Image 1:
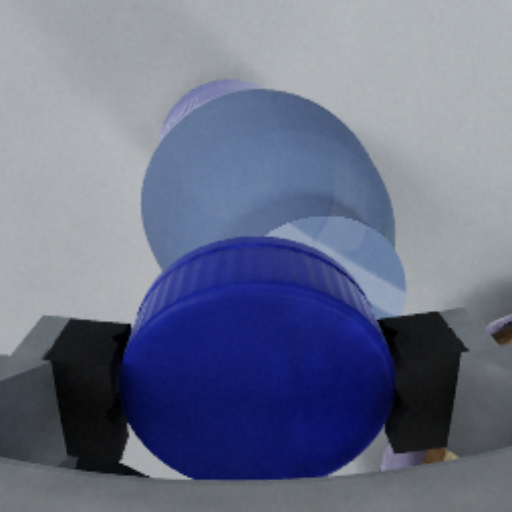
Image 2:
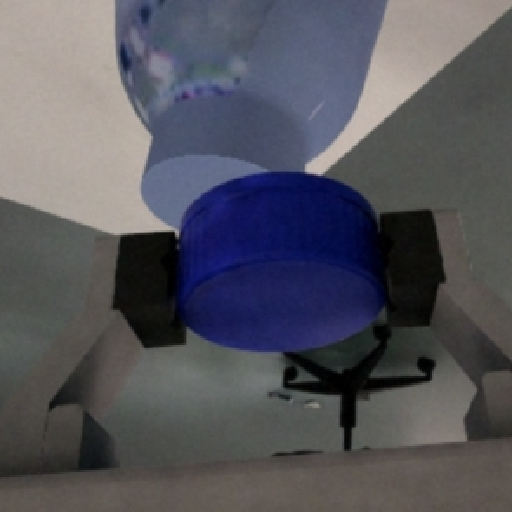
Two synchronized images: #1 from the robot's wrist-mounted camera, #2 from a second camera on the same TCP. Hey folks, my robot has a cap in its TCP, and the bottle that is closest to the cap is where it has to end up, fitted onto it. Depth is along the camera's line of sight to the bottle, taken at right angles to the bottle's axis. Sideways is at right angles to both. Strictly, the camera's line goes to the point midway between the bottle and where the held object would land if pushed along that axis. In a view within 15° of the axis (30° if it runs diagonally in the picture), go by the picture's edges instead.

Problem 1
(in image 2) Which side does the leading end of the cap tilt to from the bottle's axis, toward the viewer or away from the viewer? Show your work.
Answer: If it were straight, the cap would be seen about 59° from end-on
It's seen about 56° from end-on
Its back end leans 59 - 56 = 3° toward the viewer, so its leading end points away from the viewer
Answer: away

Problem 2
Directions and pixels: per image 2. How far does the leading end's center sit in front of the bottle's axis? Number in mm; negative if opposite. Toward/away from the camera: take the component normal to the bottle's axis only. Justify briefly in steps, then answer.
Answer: Image 2: leading end at (279, 233), bottle at (221, 203)
Image 1: leading end at (255, 343), bottle at (320, 302)
Let g be the gap along the axis, d the offset away from image 2's camera, and s the offset to the right in image 2
s ≈ 12.8 mm
In image 2 it looks 4.1 mm out along the axis: 0.84 g + 0.55 d - 0.03 s = 4.1
In image 1 it looks 0.3 mm out along the axis: 0.47 g - 0.66 d - 0.58 s = 0.3
Solving: g = 8.9 mm, d = -5.4 mm
Answer: 5.4

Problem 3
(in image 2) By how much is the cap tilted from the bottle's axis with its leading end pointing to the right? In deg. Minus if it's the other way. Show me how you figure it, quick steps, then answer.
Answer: Leading end at (279, 233)
10 mm back along its center line: (281, 275)
If it were straight, that would be at (275, 276)
The difference has a component of 6.2 px to the right
At about 5.08 px/mm, that's 6.2 / 5.08 = 1.2 mm
Its back end leans asin(1.2 / 10) = 7° that way, so its leading end points to the left
Answer: -7

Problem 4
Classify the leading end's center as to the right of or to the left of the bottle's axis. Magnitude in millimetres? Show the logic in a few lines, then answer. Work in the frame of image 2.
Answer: Leading end at (279, 233), bottle at (221, 203)
Gap along the axis ≈ 8.9 mm
Pushed straight on, it lands at (282, 197)
Its miss has a component of 60.0 px to the right
Scale that way ≈ 4.69 px/mm
Offset = 60.0 / 4.69 = 12.8 mm
Answer: right, 12.8 mm
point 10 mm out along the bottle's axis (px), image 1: (335, 324)
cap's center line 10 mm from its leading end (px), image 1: (256, 374)
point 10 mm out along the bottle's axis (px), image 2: (215, 243)
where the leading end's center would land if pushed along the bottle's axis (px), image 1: (248, 321)

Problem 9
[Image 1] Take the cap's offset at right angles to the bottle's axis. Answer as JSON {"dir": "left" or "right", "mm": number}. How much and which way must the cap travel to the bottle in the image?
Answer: {"dir": "right", "mm": 13.6}

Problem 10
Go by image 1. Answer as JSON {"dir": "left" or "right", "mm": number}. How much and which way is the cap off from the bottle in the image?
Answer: {"dir": "left", "mm": 13.6}

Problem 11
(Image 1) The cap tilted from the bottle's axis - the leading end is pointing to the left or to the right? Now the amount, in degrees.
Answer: right, 8°

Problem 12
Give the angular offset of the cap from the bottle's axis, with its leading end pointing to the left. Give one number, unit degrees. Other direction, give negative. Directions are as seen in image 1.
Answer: -8
